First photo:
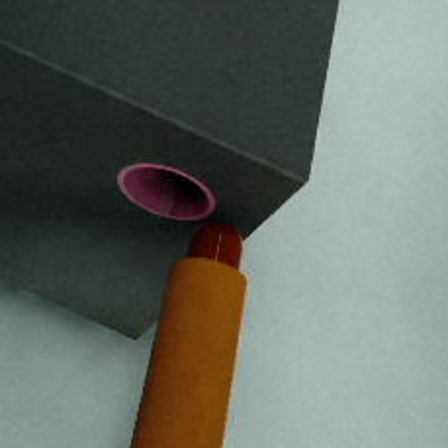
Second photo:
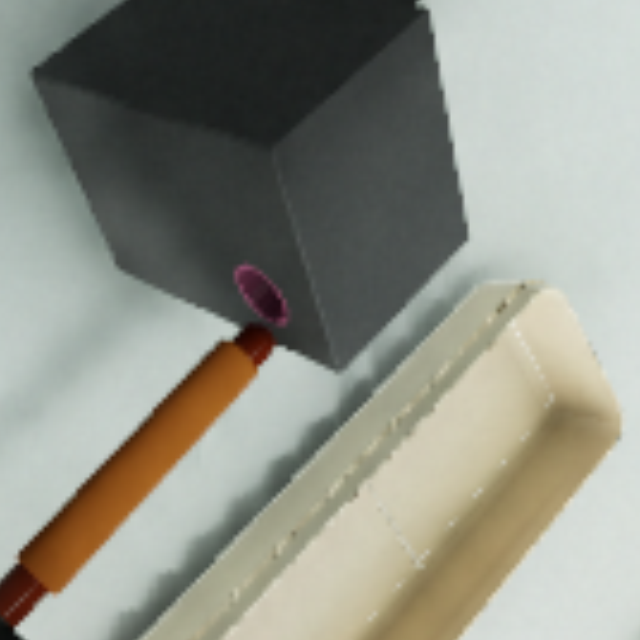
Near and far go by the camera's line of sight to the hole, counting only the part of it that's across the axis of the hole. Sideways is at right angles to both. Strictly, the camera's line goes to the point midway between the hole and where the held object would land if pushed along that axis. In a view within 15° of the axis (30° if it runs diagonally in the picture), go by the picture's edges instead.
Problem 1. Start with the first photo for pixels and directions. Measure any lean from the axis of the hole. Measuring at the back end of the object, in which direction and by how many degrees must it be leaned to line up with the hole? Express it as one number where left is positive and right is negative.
+2.0°
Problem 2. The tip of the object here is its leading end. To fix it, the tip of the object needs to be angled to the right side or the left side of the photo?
It needs to be angled to the right side.
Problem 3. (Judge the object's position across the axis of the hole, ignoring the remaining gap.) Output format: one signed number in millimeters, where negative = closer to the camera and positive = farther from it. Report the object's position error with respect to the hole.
4
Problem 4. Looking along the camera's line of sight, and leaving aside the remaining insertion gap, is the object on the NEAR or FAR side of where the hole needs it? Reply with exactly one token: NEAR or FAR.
FAR
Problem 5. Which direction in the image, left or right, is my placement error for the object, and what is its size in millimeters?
Right, 8 mm
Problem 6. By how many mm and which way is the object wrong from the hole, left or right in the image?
8 mm right
